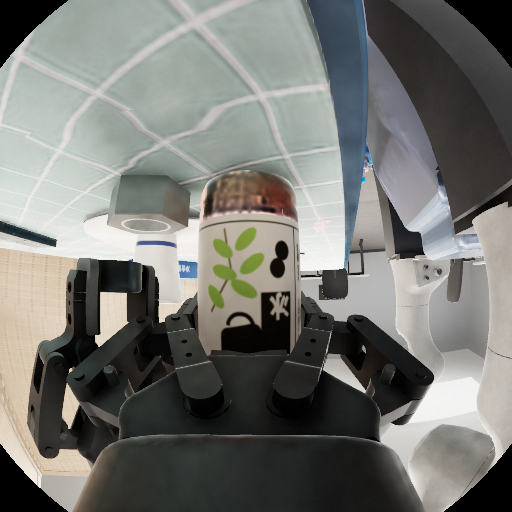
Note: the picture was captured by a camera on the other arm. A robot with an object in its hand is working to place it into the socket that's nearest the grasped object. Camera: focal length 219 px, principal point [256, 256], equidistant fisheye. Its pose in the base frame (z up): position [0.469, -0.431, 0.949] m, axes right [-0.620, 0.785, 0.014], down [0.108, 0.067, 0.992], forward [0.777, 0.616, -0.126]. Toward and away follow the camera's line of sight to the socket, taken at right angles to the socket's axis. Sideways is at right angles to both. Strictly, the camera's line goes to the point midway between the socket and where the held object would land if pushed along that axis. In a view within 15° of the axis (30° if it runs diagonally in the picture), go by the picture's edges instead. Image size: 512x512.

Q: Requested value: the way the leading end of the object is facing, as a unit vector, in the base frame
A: [0.01, 0.00, -1.00]

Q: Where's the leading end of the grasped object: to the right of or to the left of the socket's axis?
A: left

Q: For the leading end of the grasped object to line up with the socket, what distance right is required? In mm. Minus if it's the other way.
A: +17.0

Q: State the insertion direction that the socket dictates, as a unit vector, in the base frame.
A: [0.00, 0.00, -1.00]

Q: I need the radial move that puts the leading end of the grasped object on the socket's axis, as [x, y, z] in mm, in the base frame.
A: [16.7, 18.7, 0.0]

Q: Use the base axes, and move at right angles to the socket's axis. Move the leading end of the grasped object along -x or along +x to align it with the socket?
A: +x

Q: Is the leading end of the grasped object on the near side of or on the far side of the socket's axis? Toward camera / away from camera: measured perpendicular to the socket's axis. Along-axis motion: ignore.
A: near side

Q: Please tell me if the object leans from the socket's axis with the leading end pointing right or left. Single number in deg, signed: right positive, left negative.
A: -0.3

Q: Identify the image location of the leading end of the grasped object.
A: [117, 262]

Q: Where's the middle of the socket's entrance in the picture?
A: [145, 226]

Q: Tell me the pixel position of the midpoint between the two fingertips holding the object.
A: [116, 274]

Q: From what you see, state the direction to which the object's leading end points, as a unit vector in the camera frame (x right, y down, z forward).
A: [-0.02, -0.99, 0.13]

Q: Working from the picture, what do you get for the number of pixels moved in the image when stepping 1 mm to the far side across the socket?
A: 0.4

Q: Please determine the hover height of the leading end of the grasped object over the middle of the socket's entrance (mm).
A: 27.3 mm

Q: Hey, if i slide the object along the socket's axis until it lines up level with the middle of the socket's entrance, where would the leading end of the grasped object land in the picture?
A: [121, 216]

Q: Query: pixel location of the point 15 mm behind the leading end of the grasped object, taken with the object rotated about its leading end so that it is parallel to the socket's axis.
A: [116, 289]
